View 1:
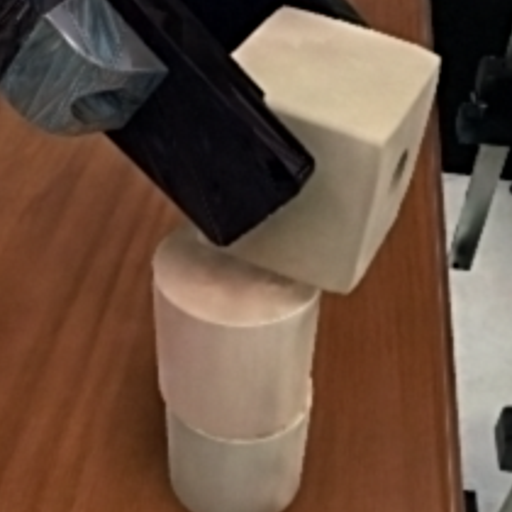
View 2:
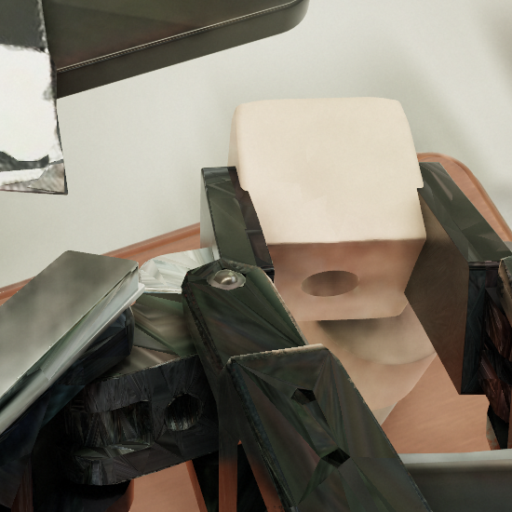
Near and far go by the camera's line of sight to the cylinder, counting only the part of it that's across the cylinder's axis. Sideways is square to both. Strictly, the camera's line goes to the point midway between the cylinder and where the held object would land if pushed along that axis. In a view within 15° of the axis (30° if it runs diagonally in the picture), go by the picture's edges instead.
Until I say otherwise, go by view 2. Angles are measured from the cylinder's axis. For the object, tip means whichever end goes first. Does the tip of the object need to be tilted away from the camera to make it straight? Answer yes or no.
yes

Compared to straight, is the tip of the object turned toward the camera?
Yes

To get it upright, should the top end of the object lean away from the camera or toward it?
toward

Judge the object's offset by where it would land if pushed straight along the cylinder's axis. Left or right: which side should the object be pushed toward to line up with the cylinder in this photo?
right

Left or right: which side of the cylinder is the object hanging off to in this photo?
left
